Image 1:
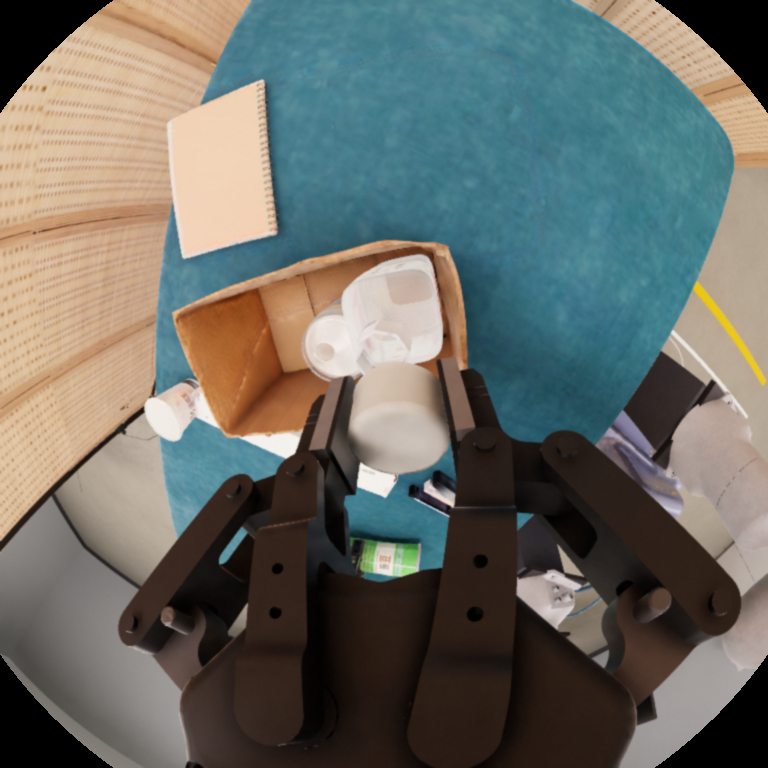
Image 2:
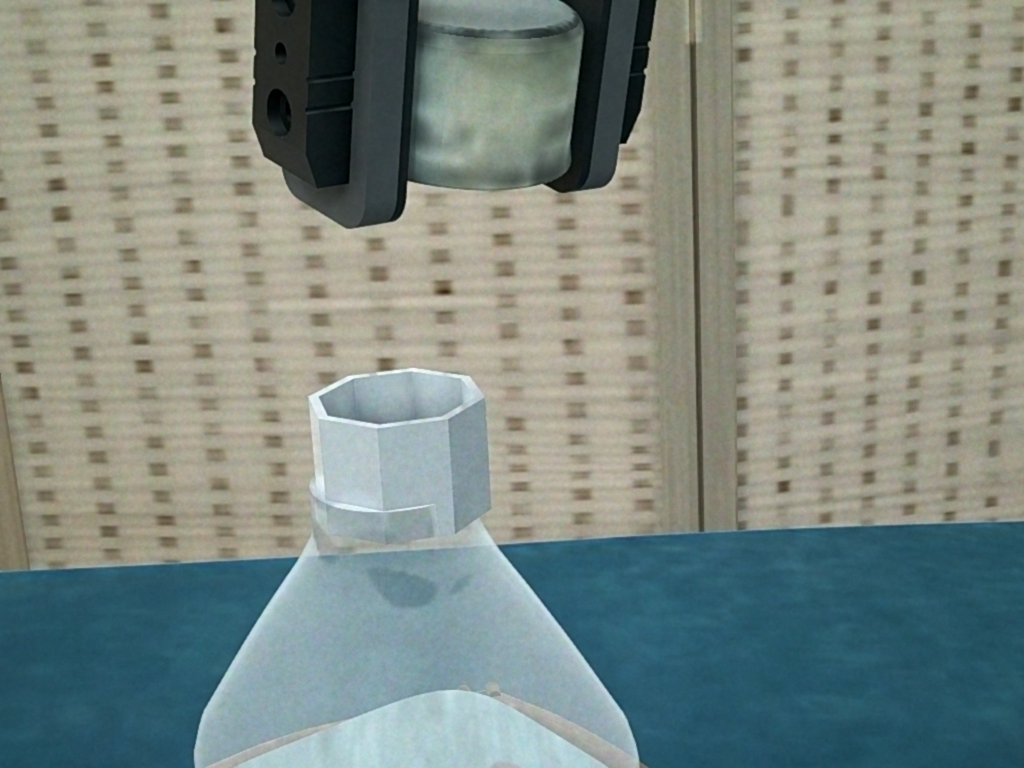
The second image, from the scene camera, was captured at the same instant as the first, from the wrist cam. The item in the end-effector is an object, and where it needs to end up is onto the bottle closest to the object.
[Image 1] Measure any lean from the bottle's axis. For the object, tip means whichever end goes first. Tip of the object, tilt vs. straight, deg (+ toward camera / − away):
8°

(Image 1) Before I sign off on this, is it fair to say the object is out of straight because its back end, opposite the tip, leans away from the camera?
Yes

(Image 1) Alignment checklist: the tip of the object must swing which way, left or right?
right

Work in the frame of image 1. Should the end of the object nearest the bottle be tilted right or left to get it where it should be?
right

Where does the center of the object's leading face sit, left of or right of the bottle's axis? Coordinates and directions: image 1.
right

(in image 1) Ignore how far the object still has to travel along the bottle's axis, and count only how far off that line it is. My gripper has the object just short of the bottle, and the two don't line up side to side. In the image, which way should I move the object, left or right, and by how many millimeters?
Left, 11.5 mm
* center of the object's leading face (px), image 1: (399, 400)
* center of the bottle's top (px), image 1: (381, 357)
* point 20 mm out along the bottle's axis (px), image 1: (373, 377)
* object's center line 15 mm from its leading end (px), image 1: (398, 431)
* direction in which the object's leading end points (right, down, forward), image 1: [0.04, -0.60, 0.80]
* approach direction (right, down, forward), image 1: [0.14, -0.45, 0.88]
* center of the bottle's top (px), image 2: (396, 396)
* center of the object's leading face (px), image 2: (457, 151)
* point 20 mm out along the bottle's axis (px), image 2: (386, 265)
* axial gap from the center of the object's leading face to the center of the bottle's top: 35.2 mm
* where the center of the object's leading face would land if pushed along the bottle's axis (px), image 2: (472, 384)
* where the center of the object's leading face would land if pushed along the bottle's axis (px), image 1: (406, 361)

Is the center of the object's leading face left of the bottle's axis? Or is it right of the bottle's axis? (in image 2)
right

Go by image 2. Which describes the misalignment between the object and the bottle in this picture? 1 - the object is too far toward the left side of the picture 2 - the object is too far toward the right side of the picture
2

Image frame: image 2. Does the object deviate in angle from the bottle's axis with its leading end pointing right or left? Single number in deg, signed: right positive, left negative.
-8
